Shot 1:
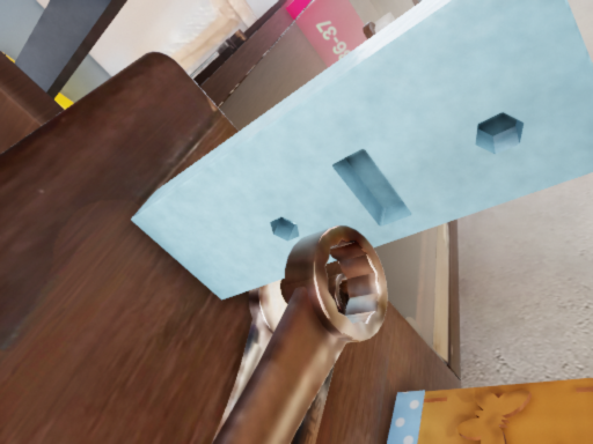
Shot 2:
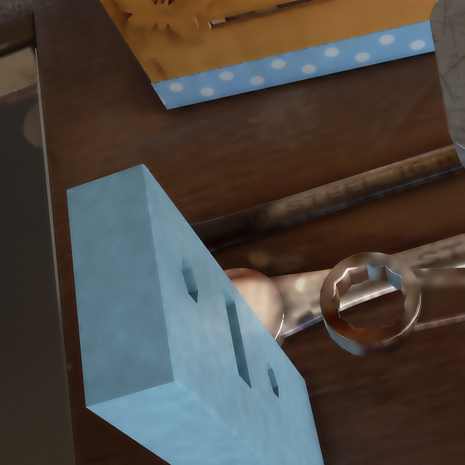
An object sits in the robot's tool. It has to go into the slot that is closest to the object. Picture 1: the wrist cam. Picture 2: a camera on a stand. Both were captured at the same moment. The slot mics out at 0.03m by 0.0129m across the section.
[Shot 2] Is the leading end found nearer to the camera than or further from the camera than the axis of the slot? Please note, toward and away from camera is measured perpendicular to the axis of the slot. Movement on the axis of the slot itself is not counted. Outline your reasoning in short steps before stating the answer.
Shot 2: leading end at (321, 309), slot at (236, 336)
Shot 1: leading end at (357, 249), slot at (372, 190)
Let g be the gap along the axis, d the offset away from shot 2's camera, and s the offset downward in shot 2
s ≈ -0.4 mm
In shot 2 it looks 26.6 mm out along the axis: 0.98 g + 0.21 d = 26.6
In shot 1 it looks 17.6 mm out along the axis: 0.61 g + 0.74 d - 0.28 s = 17.6
Solving: g = 26.8 mm, d = 1.5 mm
So: Further
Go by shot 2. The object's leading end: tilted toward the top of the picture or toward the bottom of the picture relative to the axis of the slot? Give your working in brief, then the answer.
Leading end at (321, 309)
30 mm back along its center line: (423, 298)
If it were straight, that would be at (419, 280)
The difference has a component of 18.4 px toward the bottom of the picture
At about 3.43 px/mm, that's 18.4 / 3.43 = 5.4 mm
Its rear end leans asin(5.4 / 30) = 10° that way, so its leading end points toward the top of the picture
So: Up
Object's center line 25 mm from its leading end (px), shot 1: (323, 311)
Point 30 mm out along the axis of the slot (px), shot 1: (357, 253)
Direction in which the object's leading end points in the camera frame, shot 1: [0.44, -0.57, 0.70]
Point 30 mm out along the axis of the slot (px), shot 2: (331, 308)
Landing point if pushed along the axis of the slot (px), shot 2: (237, 335)
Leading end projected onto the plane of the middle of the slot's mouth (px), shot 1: (370, 193)
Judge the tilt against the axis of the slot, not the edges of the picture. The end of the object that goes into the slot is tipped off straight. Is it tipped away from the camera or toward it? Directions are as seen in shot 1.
away
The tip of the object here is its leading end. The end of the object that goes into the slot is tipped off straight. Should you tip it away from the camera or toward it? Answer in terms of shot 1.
toward
